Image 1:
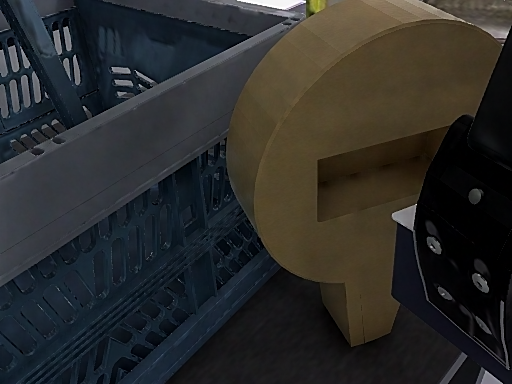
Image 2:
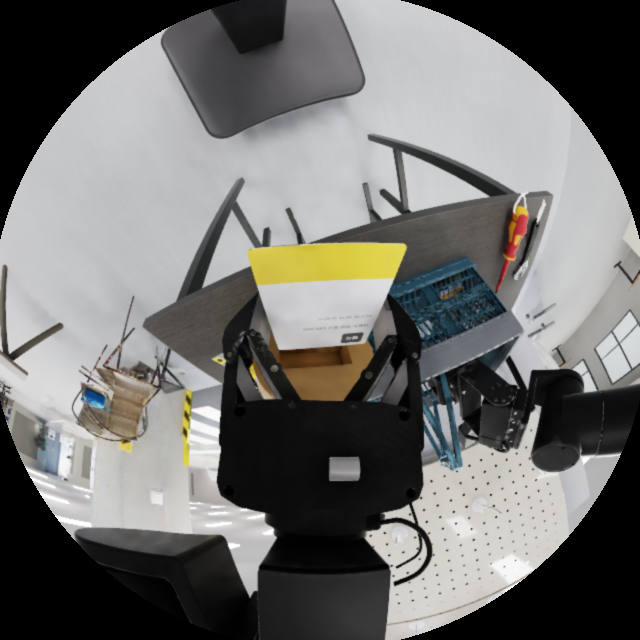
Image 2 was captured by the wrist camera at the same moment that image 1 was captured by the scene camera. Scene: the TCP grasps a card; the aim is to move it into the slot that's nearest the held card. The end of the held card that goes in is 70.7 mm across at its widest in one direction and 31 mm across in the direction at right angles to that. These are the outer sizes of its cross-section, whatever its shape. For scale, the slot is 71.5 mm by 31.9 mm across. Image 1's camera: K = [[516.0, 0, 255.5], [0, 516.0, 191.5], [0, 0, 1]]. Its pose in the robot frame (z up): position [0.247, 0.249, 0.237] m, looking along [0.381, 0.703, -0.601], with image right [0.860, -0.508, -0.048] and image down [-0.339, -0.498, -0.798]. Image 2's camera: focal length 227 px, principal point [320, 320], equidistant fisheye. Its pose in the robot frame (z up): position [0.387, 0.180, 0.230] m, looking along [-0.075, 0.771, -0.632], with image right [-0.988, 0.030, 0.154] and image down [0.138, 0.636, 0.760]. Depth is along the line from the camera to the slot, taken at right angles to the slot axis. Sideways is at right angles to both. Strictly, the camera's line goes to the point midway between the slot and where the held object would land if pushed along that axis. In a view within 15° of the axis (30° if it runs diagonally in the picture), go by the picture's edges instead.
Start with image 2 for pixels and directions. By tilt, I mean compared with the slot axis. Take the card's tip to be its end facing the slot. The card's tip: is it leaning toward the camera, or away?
away
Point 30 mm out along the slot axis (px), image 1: [440, 213]
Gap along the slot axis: 41.5 mm
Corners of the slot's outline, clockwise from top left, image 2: [278, 341], [345, 338], [352, 364], [279, 369]
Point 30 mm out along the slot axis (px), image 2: [319, 334]
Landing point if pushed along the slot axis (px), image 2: [314, 356]
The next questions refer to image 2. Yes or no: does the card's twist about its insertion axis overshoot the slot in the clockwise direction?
Yes
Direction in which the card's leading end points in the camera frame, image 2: [-0.02, 0.51, 0.86]
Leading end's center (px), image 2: [320, 330]
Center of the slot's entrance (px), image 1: [394, 171]
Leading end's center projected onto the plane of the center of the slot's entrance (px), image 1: [397, 162]
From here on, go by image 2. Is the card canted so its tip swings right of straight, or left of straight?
Right
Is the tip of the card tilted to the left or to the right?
The tip is tilted to the right.
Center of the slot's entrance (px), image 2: [314, 352]
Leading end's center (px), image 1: [464, 222]
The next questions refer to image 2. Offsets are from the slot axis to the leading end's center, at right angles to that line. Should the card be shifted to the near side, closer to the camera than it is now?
No
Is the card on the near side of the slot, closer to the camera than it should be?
Yes
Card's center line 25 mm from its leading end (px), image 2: [321, 315]
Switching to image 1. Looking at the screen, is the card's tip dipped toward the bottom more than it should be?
Yes
